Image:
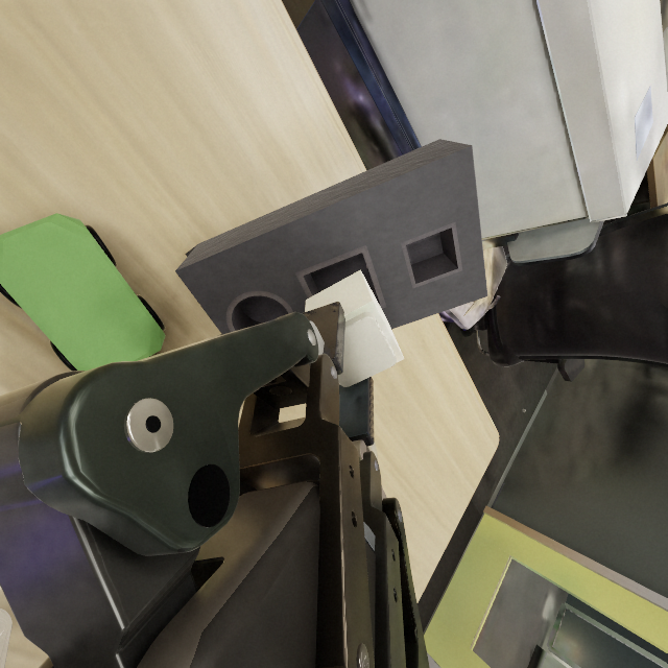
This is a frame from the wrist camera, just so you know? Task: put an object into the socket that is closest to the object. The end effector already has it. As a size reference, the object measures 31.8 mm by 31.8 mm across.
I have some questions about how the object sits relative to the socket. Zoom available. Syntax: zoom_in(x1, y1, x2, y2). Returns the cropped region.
zoom_in(200, 190, 420, 410)
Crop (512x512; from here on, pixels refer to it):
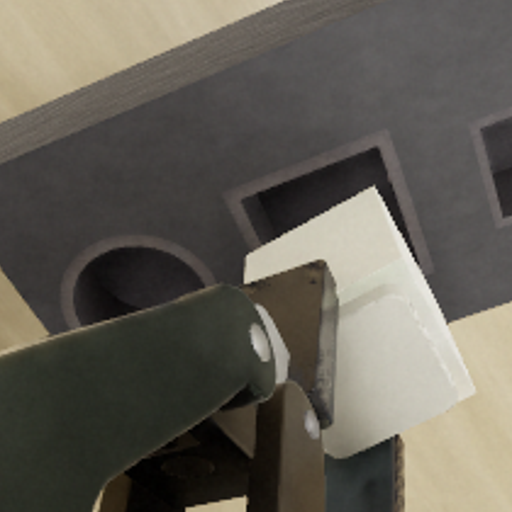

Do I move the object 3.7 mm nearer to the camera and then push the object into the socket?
No. That move goes the wrong way. Tilt the object's tail end 6° further from the camera, pivoting on its leading end. Turn it 8° clockwise, as seen from its tail end. Shift the object 3.7 mm further from the camera. Then guide it straight in.

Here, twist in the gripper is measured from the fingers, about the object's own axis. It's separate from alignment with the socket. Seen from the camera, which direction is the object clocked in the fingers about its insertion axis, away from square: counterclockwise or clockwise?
counterclockwise

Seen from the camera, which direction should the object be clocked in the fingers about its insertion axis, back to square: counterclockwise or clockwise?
clockwise
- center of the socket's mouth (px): (333, 234)
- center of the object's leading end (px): (342, 278)
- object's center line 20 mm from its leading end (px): (351, 320)
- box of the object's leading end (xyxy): [245, 184, 436, 361]
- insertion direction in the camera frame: [-0.06, -0.58, 0.82]
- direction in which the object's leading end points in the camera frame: [-0.05, -0.49, 0.87]
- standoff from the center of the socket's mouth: 28.7 mm
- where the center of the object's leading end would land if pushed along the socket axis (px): (332, 221)
